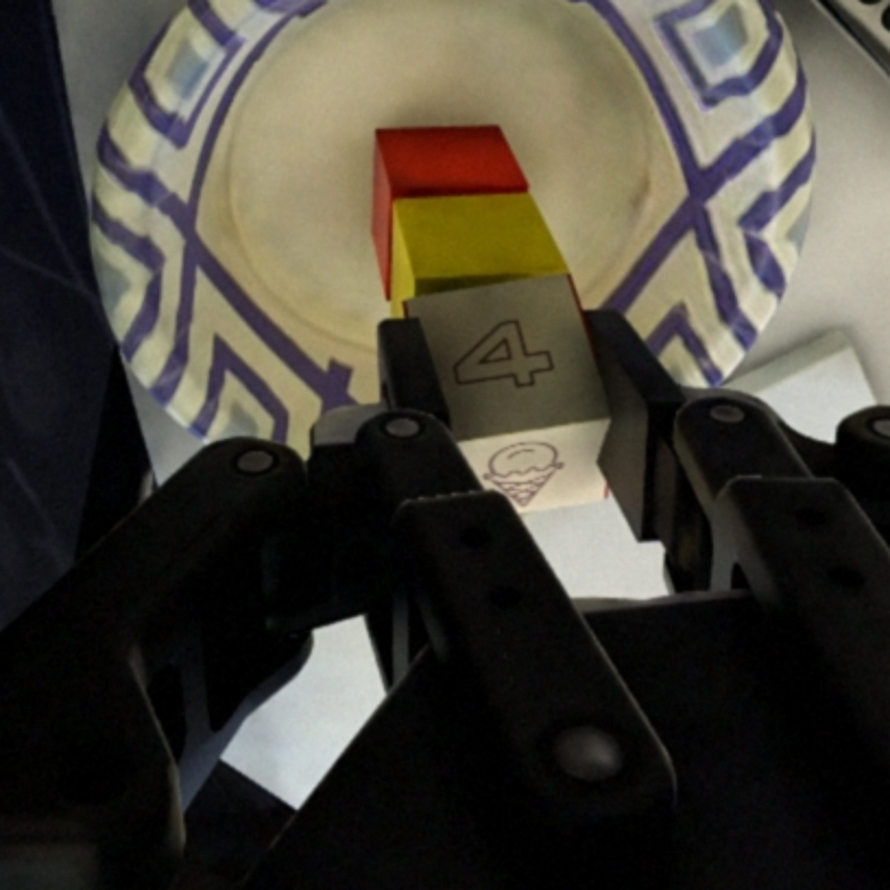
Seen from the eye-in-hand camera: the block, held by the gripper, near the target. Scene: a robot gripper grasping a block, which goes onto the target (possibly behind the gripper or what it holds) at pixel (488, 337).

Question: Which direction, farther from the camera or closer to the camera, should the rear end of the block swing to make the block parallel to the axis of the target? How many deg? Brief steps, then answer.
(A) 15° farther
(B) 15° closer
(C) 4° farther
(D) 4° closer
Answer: If it were straight, the block would be seen about 40° from end-on
It's seen about 55° from end-on
Its rear end leans 55 - 40 = 15° farther from the camera, so its leading end points closer to the camera
Answer: B
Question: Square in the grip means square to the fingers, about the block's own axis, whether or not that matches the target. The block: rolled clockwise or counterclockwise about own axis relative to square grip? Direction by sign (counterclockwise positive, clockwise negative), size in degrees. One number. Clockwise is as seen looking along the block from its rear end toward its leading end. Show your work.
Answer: Across its leading end, its midline runs from (408, 344) to (568, 318)
Square in the fingers, that would run from (407, 337) to (567, 325)
So it's rolled about 8° counterclockwise
Answer: 8
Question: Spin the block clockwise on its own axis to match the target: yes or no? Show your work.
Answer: Across its leading end, its midline runs from (408, 344) to (568, 318)
Matched to the target, that would run from (407, 336) to (567, 325)
So it's rolled about 9° counterclockwise
Answer: Yes
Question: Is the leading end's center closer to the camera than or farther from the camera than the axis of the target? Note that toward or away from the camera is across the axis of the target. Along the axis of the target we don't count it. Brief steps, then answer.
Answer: Leading end at (488, 331), target at (488, 337)
Gap along the axis ≈ 5.6 mm
Pushed straight on, it lands at (481, 312)
Its miss has a component of 25.6 px closer to the camera
Scale that way ≈ 4.15 px/mm
Offset = 25.6 / 4.15 = 6.2 mm
Answer: Closer
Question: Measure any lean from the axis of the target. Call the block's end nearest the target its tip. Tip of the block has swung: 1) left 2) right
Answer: 2
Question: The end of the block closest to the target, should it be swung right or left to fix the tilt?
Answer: It should be swung left.
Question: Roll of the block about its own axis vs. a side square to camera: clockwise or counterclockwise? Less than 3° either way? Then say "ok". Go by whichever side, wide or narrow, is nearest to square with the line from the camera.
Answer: Clockwise
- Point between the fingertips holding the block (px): (494, 361)
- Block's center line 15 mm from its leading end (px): (504, 401)
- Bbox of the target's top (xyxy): [410, 269, 571, 401]
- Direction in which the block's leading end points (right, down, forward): [-0.10, -0.73, 0.68]
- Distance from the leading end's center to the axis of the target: 6.2 mm
